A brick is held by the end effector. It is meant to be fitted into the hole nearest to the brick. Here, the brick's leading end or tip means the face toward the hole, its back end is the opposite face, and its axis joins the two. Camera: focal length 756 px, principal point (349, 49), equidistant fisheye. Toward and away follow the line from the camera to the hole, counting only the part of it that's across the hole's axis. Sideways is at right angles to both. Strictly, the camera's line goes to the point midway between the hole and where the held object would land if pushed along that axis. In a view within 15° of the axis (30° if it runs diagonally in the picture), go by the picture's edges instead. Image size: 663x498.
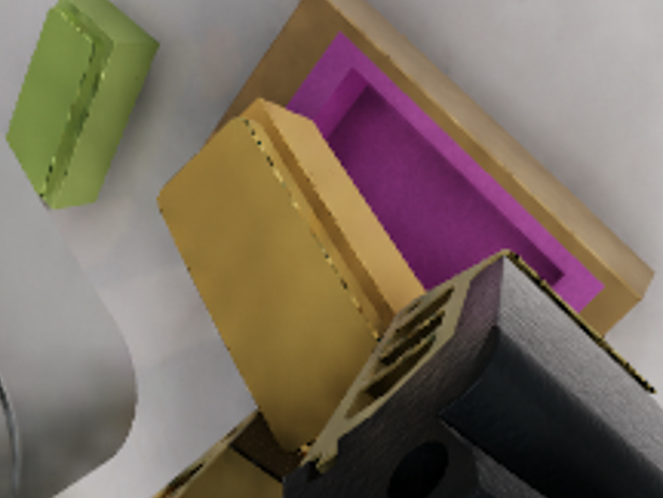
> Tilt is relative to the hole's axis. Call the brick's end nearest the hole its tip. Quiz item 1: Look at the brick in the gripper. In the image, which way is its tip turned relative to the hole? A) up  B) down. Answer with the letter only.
B

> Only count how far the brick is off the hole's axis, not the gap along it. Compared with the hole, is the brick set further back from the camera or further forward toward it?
Further back

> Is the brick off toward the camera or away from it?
away

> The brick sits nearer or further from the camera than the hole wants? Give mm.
Further, 8 mm.

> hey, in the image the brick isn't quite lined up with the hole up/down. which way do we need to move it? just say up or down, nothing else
up

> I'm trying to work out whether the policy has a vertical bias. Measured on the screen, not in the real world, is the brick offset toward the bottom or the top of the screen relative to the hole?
Bottom

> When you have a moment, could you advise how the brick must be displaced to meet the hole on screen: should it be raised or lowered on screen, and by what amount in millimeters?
Raised, 6 mm

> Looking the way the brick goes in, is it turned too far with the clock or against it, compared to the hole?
With it

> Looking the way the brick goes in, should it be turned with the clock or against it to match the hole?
Against it
